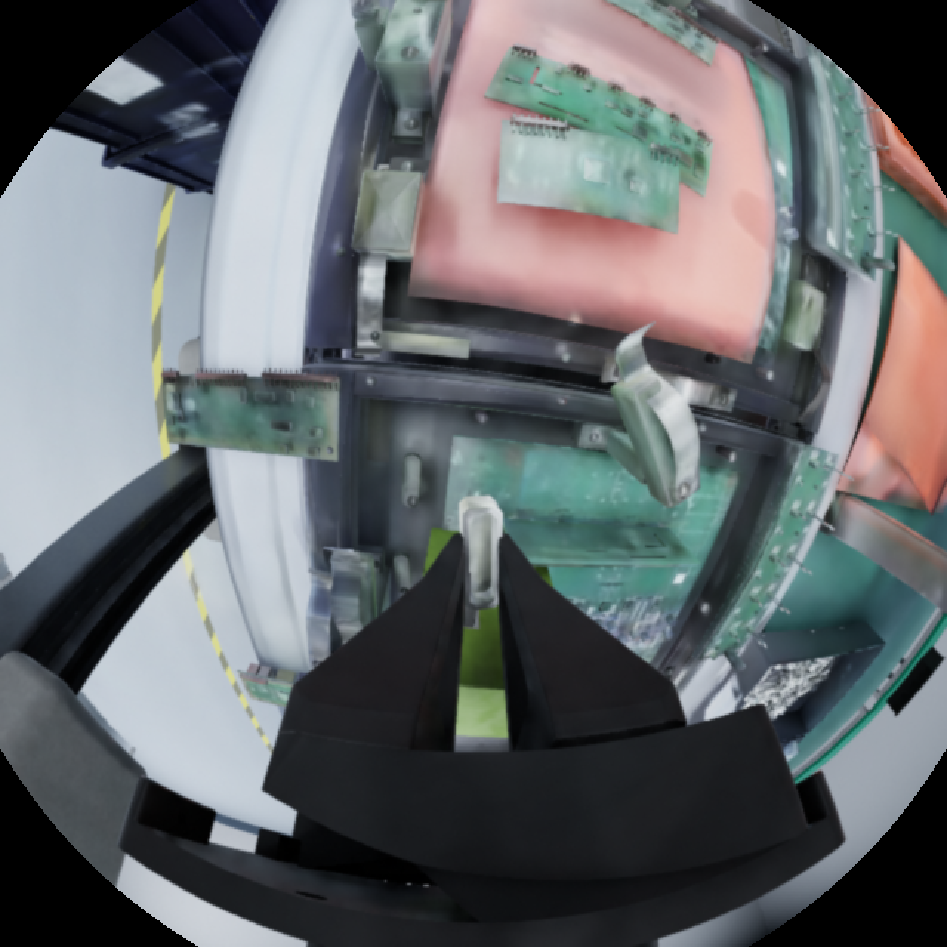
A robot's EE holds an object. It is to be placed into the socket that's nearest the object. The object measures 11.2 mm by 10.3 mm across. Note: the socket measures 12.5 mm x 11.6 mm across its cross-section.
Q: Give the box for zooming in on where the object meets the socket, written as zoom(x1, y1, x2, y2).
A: zoom(350, 480, 620, 750)
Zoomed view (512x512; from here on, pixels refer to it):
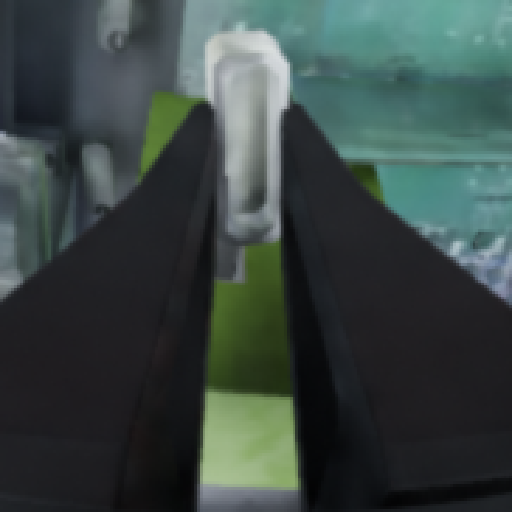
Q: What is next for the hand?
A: Swing the object's rear end 8° to the right and 4° toward the viewer, pivoting on its leading end. Roll it 9° clockwise, as seen from its rear end. Shift the object 5.6 mm to the left and 8.7 mm away from the viewer. Then slide it straight in.
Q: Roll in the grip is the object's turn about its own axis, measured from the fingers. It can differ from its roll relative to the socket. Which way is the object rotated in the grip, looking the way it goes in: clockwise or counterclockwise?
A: counterclockwise
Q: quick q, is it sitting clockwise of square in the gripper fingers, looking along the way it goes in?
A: no
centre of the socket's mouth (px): (210, 257)
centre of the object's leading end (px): (246, 227)
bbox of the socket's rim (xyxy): [177, 234, 241, 280]
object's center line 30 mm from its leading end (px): (245, 75)
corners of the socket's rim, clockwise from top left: (180, 234), (241, 241), (241, 280), (177, 274)
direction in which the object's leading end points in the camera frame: [0.01, 0.95, 0.32]
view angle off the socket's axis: 46°
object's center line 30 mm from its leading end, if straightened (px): (273, 83)
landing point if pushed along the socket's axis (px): (233, 292)
